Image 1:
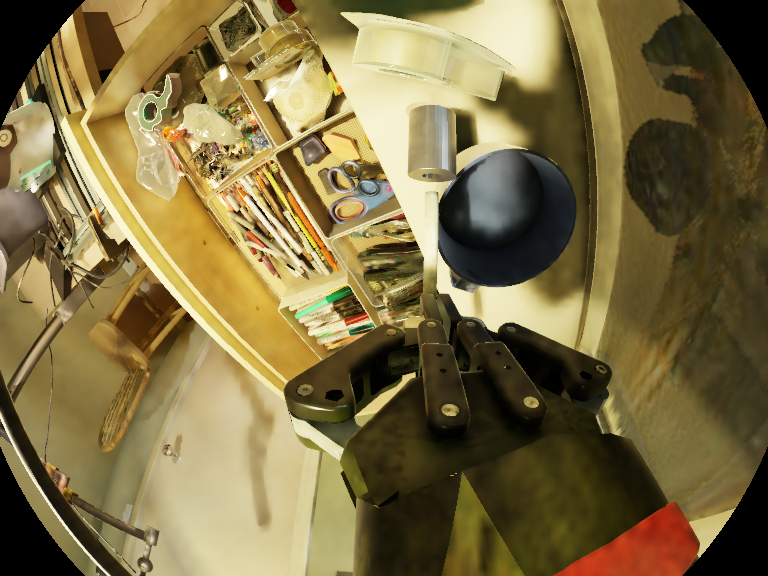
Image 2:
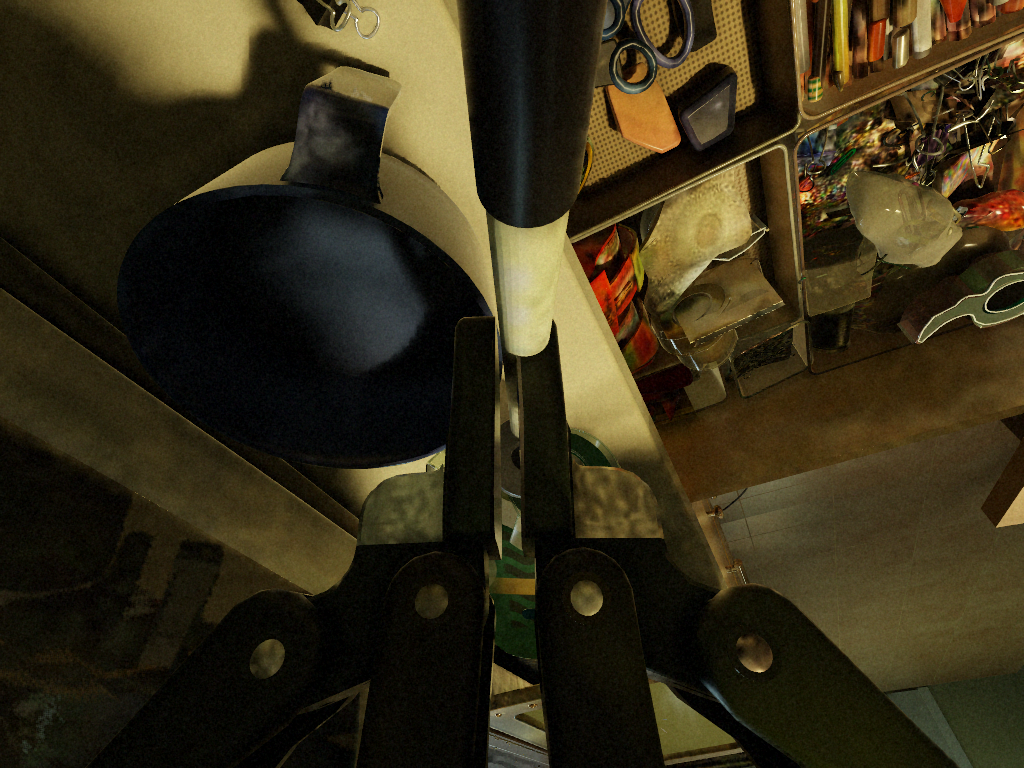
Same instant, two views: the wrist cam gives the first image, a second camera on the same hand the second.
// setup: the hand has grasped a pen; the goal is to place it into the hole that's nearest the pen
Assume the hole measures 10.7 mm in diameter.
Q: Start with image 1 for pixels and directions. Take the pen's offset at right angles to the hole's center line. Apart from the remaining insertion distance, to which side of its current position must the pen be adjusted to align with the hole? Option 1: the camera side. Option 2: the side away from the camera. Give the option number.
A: 1
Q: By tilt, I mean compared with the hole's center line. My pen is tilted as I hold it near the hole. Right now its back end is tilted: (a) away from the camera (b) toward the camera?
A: a
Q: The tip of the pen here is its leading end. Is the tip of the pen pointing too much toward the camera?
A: Yes
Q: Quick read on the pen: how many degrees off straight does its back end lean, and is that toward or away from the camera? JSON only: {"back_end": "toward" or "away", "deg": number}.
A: {"back_end": "away", "deg": 2.3}
